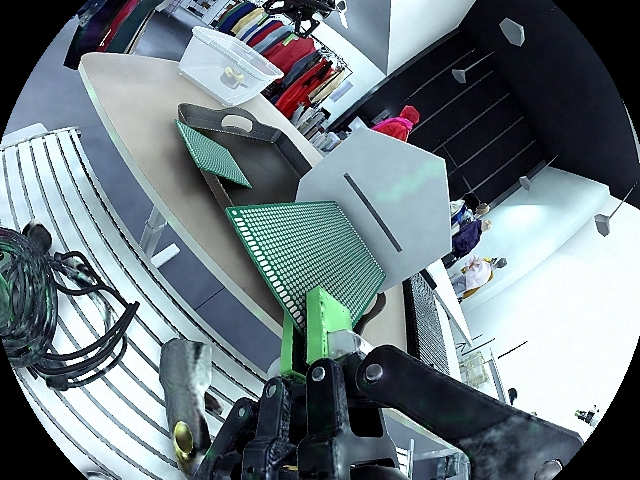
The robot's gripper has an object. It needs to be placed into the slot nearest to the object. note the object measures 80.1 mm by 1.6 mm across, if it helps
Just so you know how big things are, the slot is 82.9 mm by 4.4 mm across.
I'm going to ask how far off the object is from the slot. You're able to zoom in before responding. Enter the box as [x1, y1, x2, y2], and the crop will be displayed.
[250, 130, 490, 370]
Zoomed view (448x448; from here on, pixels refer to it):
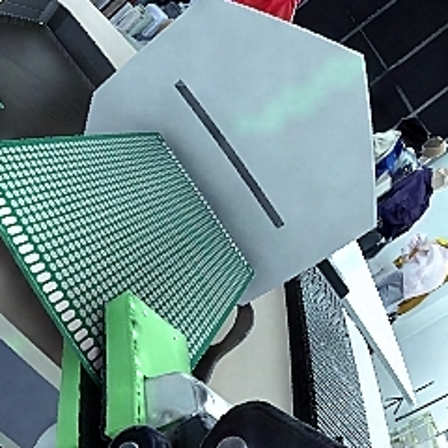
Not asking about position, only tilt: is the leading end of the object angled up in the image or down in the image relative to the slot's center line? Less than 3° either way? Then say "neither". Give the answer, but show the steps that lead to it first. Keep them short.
Leading end at [206, 202]
50 mm back along its center line: [164, 225]
If it were straight, that would be at [172, 232]
The difference has a component of 5.6 px up in the image
At about 2.7 px/mm, that's 5.6 / 2.7 = 2.1 mm
Its back end leans asin(2.1 / 50) = 2° that way, so its leading end points down in the image
Final answer: neither
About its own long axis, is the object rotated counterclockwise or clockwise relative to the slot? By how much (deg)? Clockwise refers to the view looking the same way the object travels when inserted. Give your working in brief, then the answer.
Across its leading end, its midline runs from [157, 132] to [254, 273]
Matched to the slot, that would run from [158, 132] to [253, 274]
So it's rolled about 1° counterclockwise
Final answer: counterclockwise, 1°
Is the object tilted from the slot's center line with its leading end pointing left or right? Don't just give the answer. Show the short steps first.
Leading end at [206, 202]
50 mm back along its center line: [164, 225]
If it were straight, that would be at [172, 232]
The difference has a component of 8.2 px left
At about 2.69 px/mm, that's 8.2 / 2.69 = 3.0 mm
Its back end leans asin(3.0 / 50) = 3° that way, so its leading end points right
Final answer: right
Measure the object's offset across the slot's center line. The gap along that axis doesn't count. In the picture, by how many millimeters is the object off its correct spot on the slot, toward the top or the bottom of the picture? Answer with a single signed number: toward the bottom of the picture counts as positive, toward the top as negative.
+22.7 mm
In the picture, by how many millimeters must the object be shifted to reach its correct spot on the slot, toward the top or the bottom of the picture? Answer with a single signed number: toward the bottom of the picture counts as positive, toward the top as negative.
-22.7 mm
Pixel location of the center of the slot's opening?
[230, 153]
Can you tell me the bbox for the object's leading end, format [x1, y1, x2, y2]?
[156, 131, 255, 274]
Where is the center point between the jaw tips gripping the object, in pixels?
[124, 332]
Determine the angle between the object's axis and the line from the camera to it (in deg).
20°
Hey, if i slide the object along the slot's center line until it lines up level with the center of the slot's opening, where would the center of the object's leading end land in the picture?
[209, 199]
